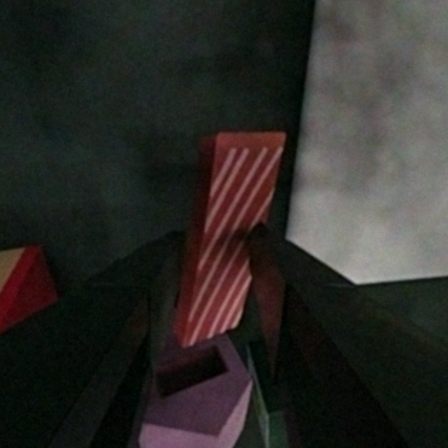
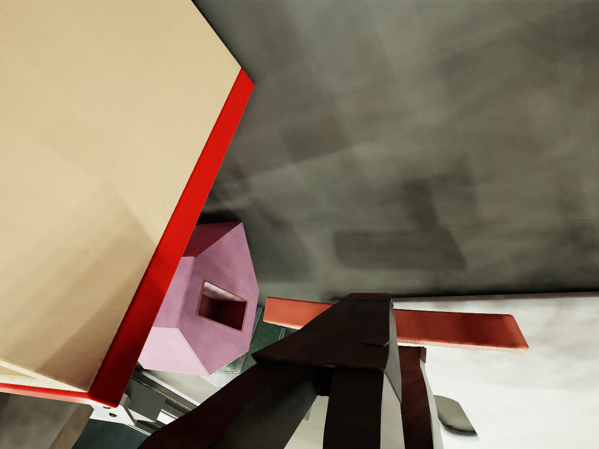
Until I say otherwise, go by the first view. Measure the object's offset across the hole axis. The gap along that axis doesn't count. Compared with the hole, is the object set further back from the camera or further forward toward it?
Further back

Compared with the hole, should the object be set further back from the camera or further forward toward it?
Further forward

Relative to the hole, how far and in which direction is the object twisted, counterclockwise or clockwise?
It's twisted 6.4° counterclockwise.

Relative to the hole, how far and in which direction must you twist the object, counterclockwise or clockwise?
Twist it 6.4° clockwise.

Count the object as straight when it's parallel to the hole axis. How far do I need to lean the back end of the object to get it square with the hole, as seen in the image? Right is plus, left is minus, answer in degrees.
-3.9°

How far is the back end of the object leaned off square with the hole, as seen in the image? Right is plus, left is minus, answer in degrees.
3.9°

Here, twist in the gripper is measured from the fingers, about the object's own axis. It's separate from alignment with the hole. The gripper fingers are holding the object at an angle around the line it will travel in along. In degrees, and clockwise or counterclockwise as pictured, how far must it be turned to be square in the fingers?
32.7 degrees, clockwise

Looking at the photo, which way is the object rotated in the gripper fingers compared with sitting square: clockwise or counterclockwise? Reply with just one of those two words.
counterclockwise

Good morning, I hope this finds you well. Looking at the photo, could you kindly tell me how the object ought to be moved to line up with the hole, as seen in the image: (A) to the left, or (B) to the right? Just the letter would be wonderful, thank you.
A
